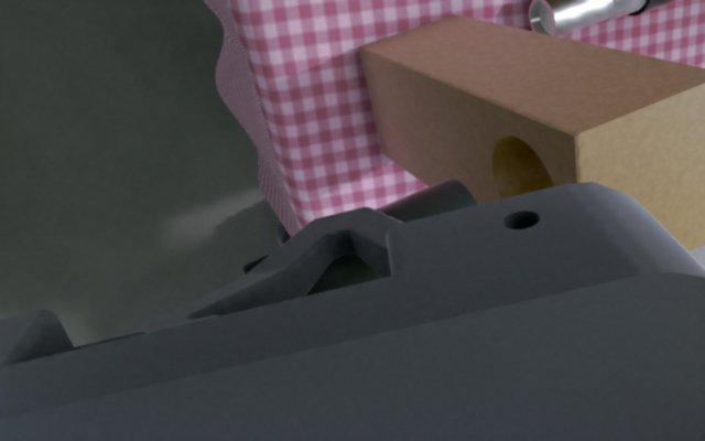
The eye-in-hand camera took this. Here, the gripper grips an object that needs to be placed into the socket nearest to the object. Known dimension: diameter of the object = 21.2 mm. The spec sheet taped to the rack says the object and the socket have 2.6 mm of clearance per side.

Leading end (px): (464, 219)
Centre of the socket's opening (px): (523, 187)
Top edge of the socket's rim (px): (501, 137)
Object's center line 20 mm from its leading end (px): (391, 251)
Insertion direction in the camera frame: [0.90, -0.36, 0.23]
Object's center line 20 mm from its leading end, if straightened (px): (390, 250)
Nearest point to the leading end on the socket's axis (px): (466, 210)
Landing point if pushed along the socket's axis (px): (520, 196)
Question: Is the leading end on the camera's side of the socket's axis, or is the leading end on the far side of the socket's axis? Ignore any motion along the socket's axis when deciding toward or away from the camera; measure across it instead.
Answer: Far side
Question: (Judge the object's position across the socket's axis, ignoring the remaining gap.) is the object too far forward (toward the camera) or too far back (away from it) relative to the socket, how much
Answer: too far back, 3.1 mm
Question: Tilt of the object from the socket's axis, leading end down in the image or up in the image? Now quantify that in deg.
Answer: 1.1° up
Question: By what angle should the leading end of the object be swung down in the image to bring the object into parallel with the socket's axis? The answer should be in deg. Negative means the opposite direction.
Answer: 1.1
